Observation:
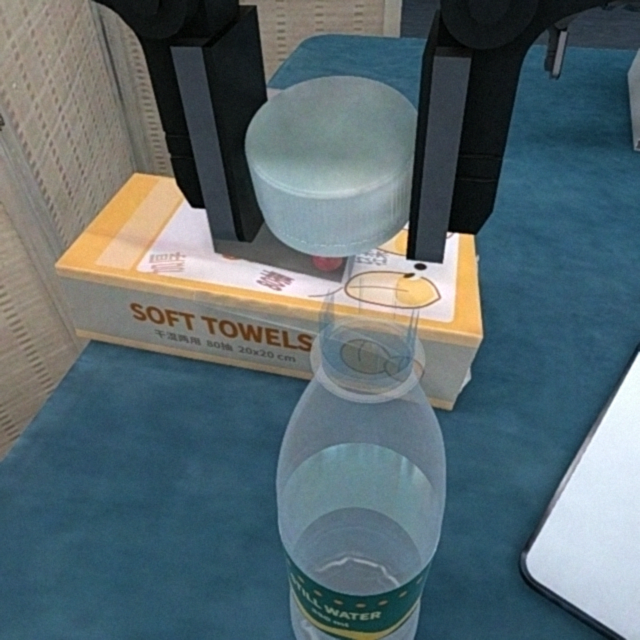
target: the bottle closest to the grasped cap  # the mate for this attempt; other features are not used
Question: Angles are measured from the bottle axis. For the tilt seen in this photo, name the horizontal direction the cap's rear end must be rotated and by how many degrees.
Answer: Right, 3°
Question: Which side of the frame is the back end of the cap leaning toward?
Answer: Left
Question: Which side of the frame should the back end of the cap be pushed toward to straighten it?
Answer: Right
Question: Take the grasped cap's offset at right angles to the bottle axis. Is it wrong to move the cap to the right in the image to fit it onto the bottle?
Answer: No
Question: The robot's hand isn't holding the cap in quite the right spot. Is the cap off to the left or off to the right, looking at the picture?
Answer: It's off to the left.
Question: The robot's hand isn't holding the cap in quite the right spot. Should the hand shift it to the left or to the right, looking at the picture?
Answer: It should shift it to the right.
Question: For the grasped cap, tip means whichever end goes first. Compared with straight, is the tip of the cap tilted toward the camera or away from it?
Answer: The tip is tilted 14° away from the camera.
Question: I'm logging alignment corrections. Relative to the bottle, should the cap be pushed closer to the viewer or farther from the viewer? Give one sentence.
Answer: It should be pushed farther from the viewer.
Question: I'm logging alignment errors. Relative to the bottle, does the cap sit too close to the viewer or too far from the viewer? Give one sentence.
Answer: It sits too close to the viewer.
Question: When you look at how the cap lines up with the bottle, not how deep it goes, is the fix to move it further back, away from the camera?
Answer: Yes
